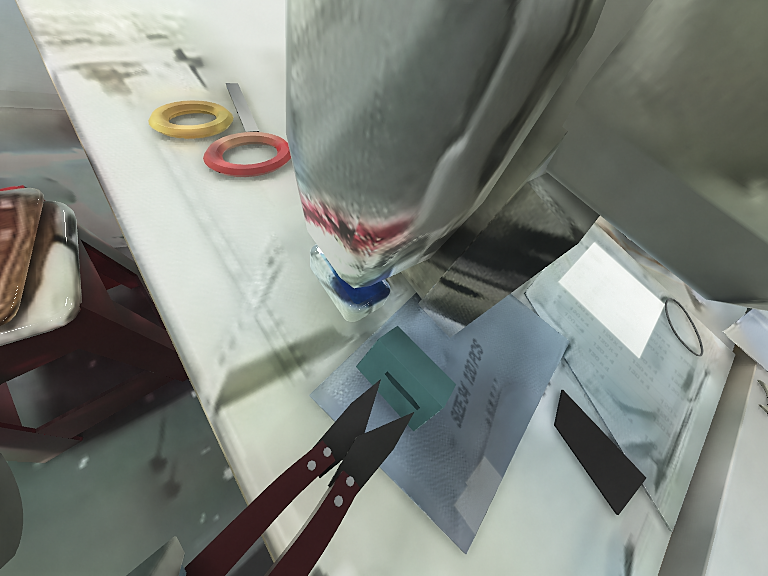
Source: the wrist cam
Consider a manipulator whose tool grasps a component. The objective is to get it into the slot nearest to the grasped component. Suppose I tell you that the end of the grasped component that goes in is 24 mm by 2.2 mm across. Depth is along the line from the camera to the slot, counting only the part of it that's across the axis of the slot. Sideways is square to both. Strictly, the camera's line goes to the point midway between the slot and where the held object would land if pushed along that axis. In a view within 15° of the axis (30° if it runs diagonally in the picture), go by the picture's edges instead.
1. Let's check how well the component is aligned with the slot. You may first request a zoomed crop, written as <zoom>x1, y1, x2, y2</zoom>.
<zoom>230, 256, 550, 576</zoom>
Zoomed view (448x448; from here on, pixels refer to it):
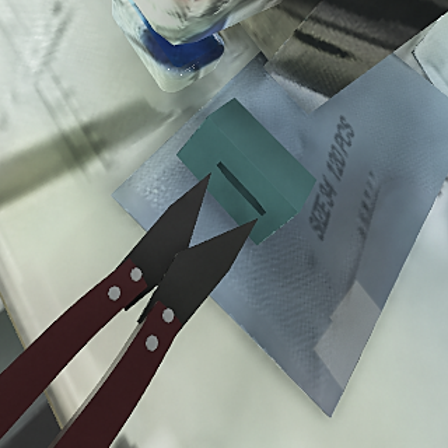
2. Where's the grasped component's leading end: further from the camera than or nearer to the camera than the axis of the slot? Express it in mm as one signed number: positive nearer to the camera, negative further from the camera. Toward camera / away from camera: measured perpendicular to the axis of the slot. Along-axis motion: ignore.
6.9
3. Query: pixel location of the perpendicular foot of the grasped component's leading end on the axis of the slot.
(225, 207)
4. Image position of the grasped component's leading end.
(233, 195)
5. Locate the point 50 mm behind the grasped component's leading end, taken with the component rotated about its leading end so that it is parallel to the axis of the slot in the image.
(137, 308)
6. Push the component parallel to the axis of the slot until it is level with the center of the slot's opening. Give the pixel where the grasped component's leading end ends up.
(248, 177)
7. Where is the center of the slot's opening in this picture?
(240, 188)
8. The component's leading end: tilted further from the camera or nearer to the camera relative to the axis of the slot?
Nearer
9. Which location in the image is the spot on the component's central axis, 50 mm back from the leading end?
(131, 316)
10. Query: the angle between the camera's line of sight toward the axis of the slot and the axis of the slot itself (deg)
42 deg
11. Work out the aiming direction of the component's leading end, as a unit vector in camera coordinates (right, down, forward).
[0.54, -0.27, 0.80]
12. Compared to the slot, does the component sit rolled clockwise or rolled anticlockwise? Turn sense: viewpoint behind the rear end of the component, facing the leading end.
Anticlockwise
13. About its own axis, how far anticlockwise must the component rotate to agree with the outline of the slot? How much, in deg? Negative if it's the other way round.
-5
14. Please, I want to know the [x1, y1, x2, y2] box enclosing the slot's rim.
[216, 161, 266, 215]
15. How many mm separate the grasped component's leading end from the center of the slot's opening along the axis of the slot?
12.9 mm
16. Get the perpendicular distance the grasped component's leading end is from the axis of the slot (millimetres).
6.9 mm
